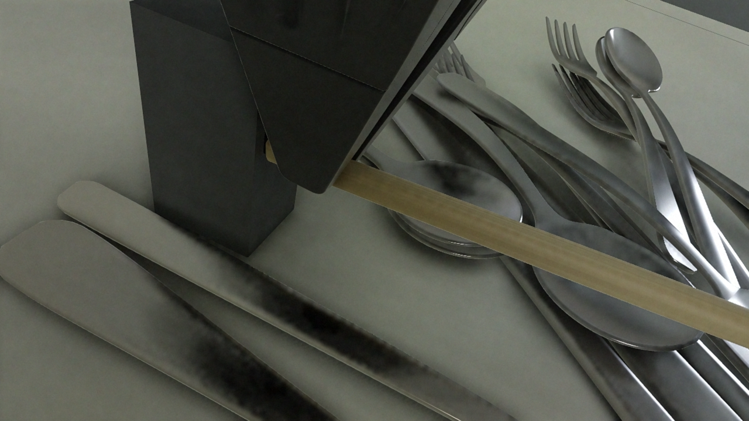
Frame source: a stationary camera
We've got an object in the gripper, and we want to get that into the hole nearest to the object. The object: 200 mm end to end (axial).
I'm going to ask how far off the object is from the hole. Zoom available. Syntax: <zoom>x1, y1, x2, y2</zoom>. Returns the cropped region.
<zoom>210, 100, 310, 200</zoom>
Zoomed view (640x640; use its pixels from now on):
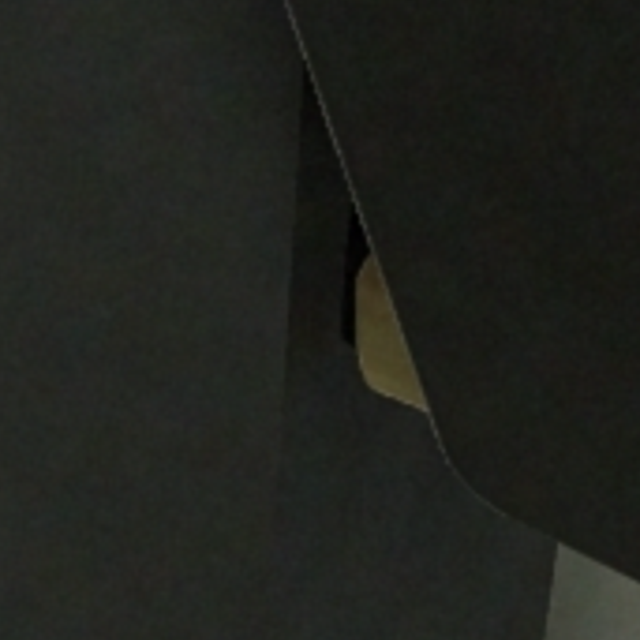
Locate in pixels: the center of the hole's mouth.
(404, 229)
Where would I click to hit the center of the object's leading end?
(396, 294)
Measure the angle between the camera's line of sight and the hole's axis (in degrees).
66 degrees
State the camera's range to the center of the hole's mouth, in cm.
11.1 cm
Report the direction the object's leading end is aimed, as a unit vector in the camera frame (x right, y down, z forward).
[-0.89, -0.36, 0.29]
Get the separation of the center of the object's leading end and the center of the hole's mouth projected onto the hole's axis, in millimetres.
2 mm
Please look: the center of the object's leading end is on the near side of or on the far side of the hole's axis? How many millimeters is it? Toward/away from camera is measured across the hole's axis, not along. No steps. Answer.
near side, 3 mm
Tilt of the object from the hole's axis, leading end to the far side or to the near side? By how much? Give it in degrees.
far side, 7 degrees
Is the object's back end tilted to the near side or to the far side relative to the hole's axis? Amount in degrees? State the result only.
near side, 7 degrees
